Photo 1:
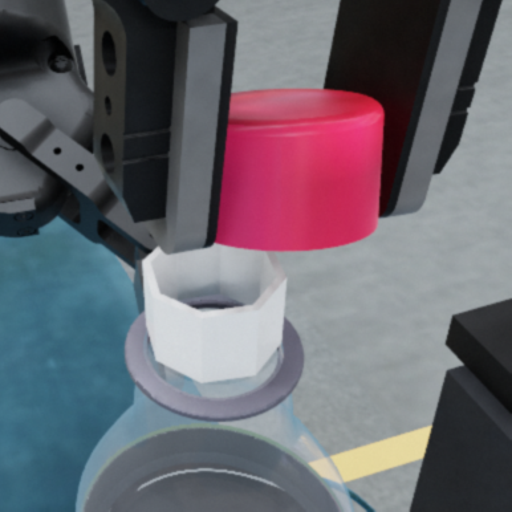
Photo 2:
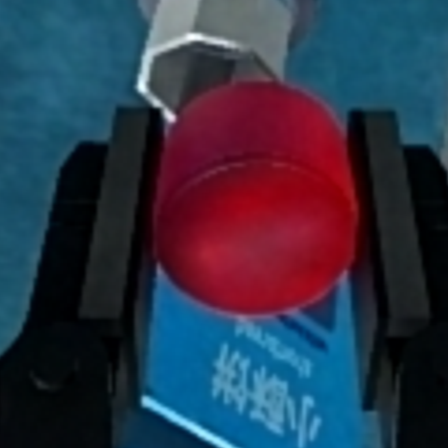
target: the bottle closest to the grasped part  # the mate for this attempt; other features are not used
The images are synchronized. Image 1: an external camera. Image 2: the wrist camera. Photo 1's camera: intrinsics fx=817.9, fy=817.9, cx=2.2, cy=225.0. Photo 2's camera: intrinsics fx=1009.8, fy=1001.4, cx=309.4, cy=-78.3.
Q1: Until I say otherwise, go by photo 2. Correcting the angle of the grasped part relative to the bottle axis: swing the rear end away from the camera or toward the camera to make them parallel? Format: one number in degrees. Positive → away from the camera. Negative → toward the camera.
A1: 19
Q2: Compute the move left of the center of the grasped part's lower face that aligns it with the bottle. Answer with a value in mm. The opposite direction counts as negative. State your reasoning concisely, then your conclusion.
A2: Leading end at (254,162), bottle at (208,85)
Gap along the axis ≈ 11.2 mm
Pushed straight on, it lands at (263,108)
Its miss has a component of 57.5 px right
Scale that way ≈ 6.02 px/mm
Offset = 57.5 / 6.02 = 9.6 mm
Answer: 9.6
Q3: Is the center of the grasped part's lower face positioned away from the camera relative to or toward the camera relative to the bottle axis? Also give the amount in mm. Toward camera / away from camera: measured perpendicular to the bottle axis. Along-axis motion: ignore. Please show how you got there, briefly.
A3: Photo 2: leading end at (254,162), bottle at (208,85)
Photo 1: leading end at (277,219), bottle at (212,269)
Let g be the gap along the axis, d the offset away from photo 2's camera, and s the offset to the right in photo 2
s ≈ 9.5 mm
In photo 2 it looks 10.5 mm out along the axis: 0.76 g + 0.65 d - 0.02 s = 10.5
In photo 1 it looks 8.3 mm out along the axis: 0.75 g - 0.63 d + 0.21 s = 8.3
Solving: g = 11.2 mm, d = 3.3 mm
Answer: Away, 3.3 mm
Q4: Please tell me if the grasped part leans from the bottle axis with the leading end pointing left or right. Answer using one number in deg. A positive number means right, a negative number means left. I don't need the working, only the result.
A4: -5
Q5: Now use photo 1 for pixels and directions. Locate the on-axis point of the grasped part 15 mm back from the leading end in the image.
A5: (278,128)
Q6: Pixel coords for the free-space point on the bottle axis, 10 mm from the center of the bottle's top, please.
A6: (212,224)
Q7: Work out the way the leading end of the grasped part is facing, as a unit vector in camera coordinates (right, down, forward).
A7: [0.09, 0.95, 0.31]
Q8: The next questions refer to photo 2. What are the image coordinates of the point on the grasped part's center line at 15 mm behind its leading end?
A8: (255,222)
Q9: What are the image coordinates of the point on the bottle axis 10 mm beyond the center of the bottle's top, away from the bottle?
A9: (198,132)
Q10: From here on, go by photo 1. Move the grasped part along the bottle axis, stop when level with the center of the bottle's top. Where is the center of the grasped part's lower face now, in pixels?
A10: (273,271)
